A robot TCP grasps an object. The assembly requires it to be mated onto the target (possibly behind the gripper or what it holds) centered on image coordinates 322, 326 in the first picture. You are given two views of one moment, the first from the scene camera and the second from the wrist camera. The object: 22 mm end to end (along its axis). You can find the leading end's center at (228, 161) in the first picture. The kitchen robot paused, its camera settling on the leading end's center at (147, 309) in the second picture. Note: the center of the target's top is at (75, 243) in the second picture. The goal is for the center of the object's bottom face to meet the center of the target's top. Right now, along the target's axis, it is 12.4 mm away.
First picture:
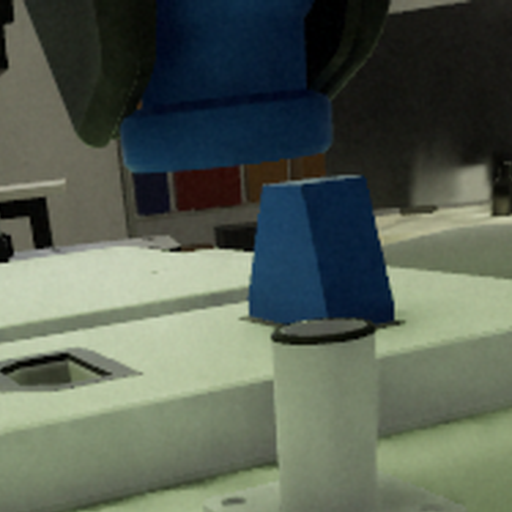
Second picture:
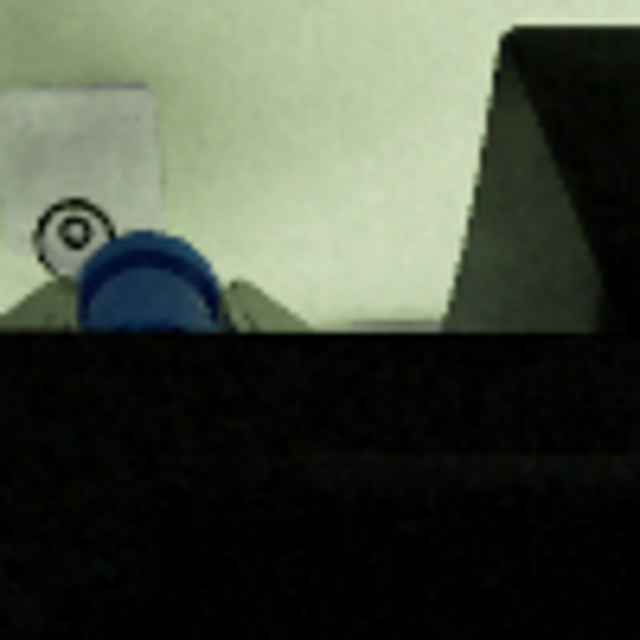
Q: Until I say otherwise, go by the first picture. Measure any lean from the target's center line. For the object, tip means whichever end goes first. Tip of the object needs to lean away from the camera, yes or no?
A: No

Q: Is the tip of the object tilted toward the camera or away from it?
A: away

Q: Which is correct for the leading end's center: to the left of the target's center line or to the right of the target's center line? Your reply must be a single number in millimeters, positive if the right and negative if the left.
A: -6.4

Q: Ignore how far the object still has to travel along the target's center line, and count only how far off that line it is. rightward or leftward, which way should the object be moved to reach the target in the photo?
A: rightward

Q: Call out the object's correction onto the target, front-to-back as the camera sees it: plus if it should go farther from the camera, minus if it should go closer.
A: +3.4 mm
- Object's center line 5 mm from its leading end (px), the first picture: (222, 78)
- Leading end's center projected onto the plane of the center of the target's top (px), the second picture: (146, 239)
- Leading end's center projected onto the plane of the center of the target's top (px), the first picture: (241, 341)

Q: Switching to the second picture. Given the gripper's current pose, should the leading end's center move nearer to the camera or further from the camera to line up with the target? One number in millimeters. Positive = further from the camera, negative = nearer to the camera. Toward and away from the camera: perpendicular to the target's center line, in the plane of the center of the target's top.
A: 0.8

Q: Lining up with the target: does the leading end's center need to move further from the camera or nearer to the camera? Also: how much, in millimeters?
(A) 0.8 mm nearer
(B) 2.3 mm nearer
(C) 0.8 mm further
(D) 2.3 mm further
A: C

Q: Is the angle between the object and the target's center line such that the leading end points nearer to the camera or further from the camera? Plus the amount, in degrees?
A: Further, 2°

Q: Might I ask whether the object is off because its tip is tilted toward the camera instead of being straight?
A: No
